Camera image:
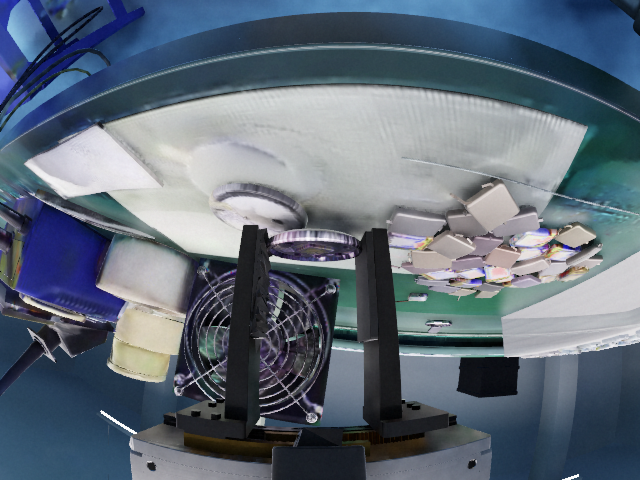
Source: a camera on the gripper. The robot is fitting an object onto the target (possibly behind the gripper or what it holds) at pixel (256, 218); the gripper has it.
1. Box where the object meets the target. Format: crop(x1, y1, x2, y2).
crop(80, 10, 420, 350)
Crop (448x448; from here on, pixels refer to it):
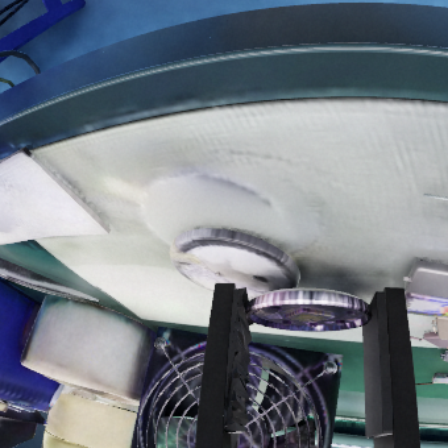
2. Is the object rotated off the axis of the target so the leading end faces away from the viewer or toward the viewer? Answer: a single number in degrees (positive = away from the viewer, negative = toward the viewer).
-6
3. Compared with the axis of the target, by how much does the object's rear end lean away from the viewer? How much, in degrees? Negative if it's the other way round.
6
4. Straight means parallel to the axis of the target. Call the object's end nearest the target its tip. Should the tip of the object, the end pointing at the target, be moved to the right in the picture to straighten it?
Yes
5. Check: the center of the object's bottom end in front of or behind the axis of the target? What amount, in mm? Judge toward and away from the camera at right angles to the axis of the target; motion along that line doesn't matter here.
in front, 7 mm
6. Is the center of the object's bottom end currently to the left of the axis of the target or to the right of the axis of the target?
right
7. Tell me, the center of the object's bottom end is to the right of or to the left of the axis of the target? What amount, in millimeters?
right, 29 mm
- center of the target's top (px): (231, 274)
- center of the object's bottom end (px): (308, 301)
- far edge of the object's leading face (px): (300, 314)
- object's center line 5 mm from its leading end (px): (308, 315)
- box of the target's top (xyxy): [168, 237, 297, 301]
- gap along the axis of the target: 8 mm
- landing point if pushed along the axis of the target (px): (312, 282)
